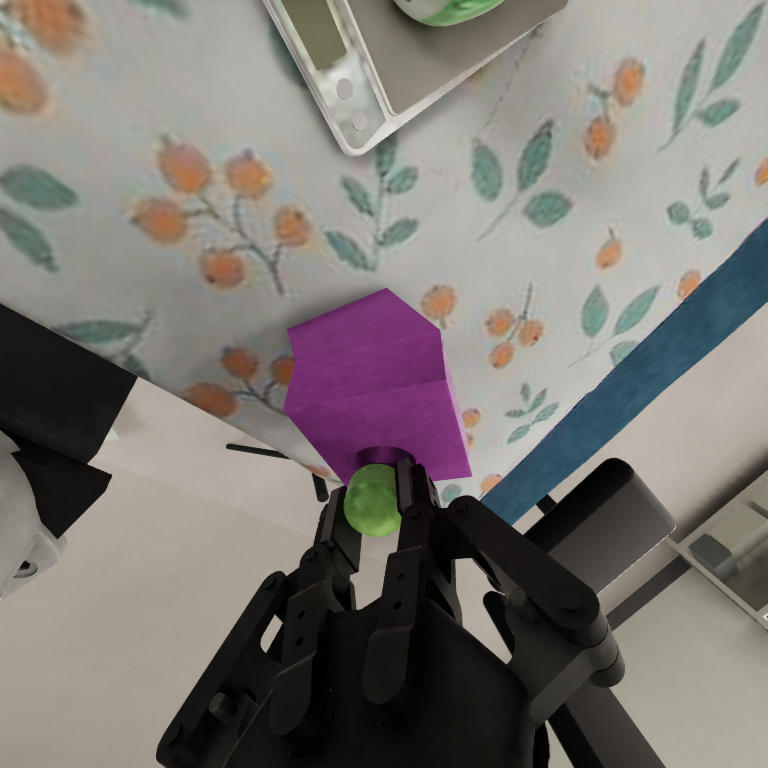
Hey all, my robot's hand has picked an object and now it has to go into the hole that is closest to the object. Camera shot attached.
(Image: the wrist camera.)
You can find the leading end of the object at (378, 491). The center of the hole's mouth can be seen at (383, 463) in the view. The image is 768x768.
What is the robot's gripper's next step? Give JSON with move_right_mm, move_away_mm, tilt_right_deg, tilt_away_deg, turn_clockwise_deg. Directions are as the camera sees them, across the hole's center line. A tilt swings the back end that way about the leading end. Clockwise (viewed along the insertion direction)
{"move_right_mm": 2.3, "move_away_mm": -4.3, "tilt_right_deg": 4, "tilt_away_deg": 34, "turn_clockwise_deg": 0}
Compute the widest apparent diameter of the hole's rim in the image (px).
65
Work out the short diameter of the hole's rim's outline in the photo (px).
33
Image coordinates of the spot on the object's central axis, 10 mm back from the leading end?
(376, 501)
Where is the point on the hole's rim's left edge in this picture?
(350, 462)
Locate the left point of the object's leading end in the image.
(348, 489)
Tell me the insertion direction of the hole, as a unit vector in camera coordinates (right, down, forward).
[0.02, -0.74, 0.67]
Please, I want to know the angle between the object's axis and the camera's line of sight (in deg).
30
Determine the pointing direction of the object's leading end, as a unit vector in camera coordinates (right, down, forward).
[0.08, -0.23, 0.97]
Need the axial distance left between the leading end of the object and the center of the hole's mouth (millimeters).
13
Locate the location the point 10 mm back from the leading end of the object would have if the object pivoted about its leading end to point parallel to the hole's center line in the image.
(377, 510)
